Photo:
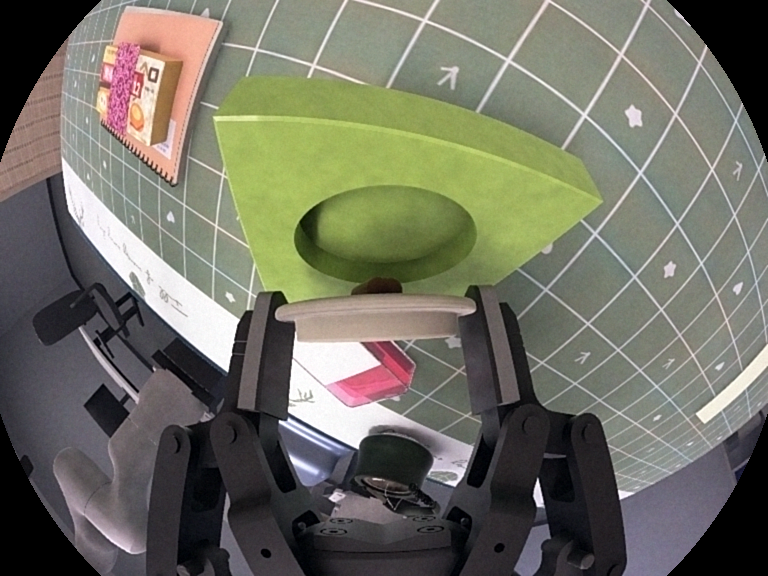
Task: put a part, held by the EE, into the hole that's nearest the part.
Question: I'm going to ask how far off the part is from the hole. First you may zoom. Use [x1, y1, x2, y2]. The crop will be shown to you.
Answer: [170, 60, 520, 410]
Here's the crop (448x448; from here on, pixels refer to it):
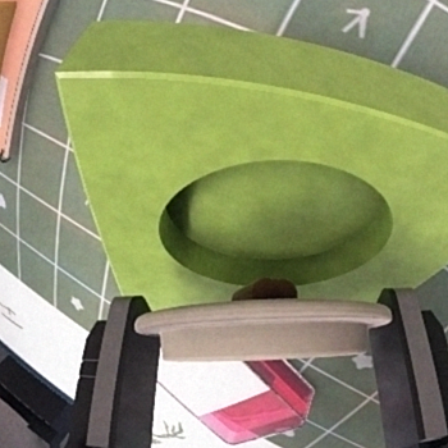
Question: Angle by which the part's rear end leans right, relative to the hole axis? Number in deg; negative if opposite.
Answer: 1.0
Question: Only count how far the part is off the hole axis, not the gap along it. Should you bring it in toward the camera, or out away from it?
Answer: Out away from it
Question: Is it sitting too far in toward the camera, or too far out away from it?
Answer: Too far in toward the camera
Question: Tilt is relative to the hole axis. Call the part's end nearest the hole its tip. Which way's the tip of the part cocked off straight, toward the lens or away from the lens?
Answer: Toward
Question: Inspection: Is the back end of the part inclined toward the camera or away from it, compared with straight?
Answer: The back end is inclined 12.2° away from the camera.
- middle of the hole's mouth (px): (276, 241)
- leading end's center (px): (261, 284)
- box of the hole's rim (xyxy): [158, 159, 392, 287]
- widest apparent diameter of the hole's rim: 234 px
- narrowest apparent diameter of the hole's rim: 127 px
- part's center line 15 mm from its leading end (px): (264, 345)
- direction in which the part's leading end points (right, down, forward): [-0.04, -0.98, 0.18]
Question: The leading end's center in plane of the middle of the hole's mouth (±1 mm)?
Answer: no
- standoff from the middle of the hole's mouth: 13.9 mm
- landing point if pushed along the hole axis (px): (261, 235)
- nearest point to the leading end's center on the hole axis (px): (278, 288)
